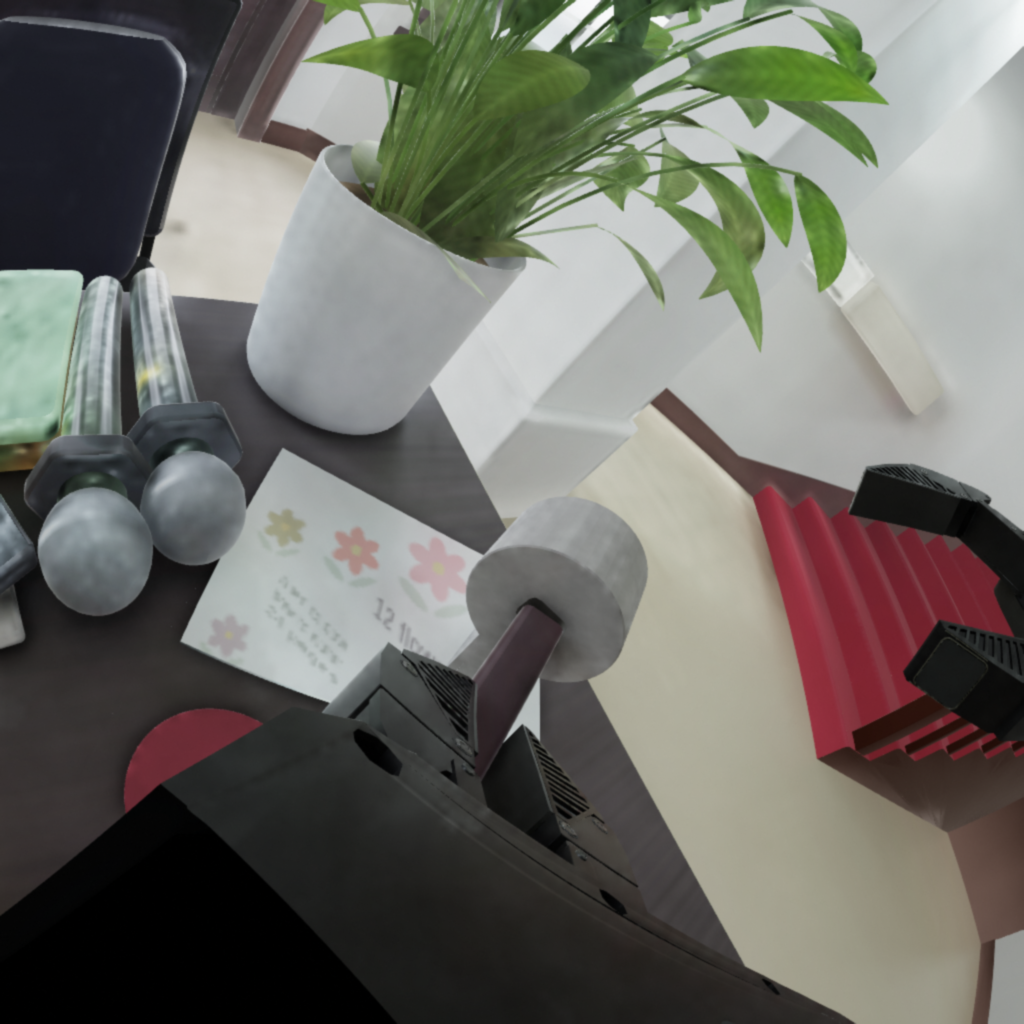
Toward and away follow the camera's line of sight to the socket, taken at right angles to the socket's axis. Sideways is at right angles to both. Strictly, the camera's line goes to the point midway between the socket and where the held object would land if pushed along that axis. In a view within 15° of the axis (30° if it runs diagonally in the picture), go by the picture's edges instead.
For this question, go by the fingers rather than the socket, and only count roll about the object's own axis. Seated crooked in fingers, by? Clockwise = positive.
-9°
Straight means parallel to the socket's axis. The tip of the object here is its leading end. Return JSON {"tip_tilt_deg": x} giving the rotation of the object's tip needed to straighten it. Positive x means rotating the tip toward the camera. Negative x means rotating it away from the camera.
{"tip_tilt_deg": 7}
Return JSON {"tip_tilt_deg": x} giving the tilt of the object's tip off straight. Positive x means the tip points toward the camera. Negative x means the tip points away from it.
{"tip_tilt_deg": -7}
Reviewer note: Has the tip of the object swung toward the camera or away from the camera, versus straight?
The tip has swung 7° away from the camera.
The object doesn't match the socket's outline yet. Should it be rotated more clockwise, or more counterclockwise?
It should be rotated more clockwise.
